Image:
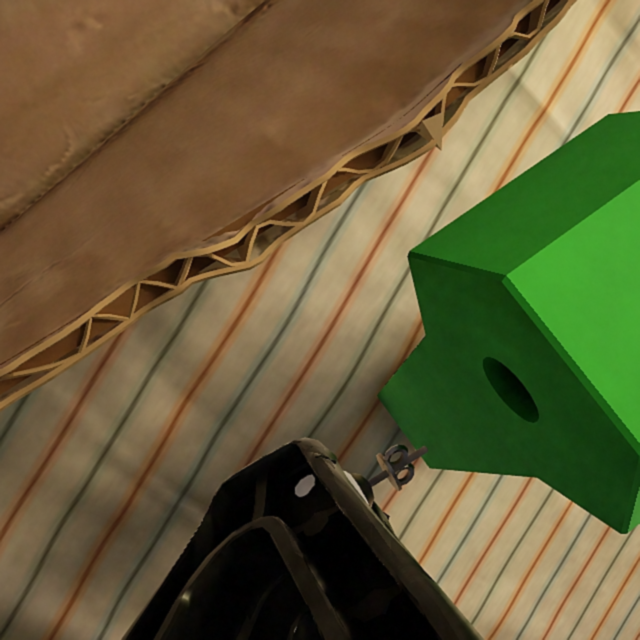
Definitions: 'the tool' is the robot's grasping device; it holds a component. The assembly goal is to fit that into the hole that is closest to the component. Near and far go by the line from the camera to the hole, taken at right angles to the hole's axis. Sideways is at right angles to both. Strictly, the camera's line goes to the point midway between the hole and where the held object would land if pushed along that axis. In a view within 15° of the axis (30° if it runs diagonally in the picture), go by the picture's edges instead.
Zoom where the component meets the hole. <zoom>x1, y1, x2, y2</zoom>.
<zoom>240, 290, 540, 590</zoom>
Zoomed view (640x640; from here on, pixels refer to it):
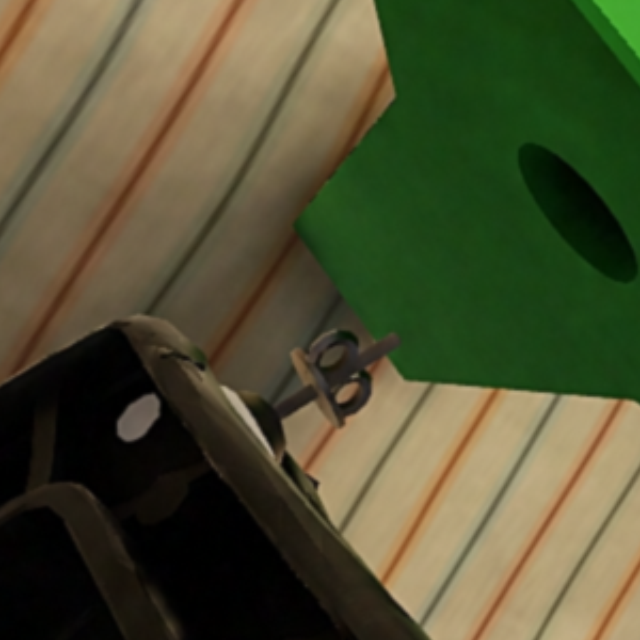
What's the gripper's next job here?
Swing the component's back end 5° down in the image, pivoting on its leading end. Shift the component 4 mm towards the camera. Then guide it straight in.
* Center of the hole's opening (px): (575, 213)
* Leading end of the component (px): (399, 336)
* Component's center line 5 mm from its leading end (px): (322, 385)
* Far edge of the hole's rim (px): (554, 228)
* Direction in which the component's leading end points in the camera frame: [0.86, -0.49, 0.17]
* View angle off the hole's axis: 71°
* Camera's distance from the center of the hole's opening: 8.0 cm
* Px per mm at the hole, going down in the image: 19.5
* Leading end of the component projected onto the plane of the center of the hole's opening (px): (553, 221)
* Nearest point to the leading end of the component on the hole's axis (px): (414, 334)
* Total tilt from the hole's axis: 5°
